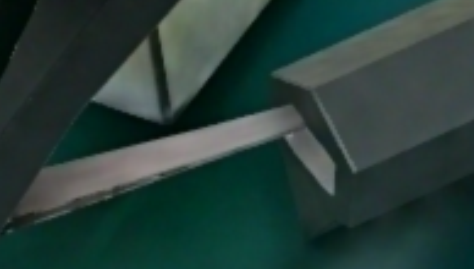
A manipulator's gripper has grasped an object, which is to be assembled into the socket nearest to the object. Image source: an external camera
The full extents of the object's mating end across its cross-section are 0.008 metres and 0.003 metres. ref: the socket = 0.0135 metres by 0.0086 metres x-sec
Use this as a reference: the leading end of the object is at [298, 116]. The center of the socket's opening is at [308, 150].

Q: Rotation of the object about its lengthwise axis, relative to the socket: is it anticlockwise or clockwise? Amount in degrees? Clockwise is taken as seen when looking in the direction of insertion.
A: Anticlockwise, 2°
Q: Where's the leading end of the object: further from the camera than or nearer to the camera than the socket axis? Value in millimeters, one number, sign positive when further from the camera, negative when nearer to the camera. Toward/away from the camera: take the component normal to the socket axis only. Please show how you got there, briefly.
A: Leading end at [298, 116], socket at [308, 150]
Gap along the axis ≈ 0.3 mm
Pushed straight in, it lands at [300, 115]
Its miss has a component of 7.1 px nearer to the camera
Scale that way ≈ 2.2 px/mm
Offset = 7.1 / 2.2 = 3.2 mm
Answer: -3.2
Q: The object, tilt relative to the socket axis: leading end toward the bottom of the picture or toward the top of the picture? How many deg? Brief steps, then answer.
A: Leading end at [298, 116]
30 mm back along its center line: [127, 168]
If it were straight, that would be at [134, 189]
The difference has a component of 22.1 px toward the top of the picture
At about 6.08 px/mm, that's 22.1 / 6.08 = 3.6 mm
Its back end leans asin(3.6 / 30) = 7° that way, so its leading end points toward the bottom of the picture
Answer: Down, 7°
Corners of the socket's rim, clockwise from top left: [287, 107], [331, 160], [329, 192], [286, 140]
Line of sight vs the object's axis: 69°
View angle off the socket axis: 70°
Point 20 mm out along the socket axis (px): [201, 197]
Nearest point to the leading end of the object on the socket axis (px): [306, 150]
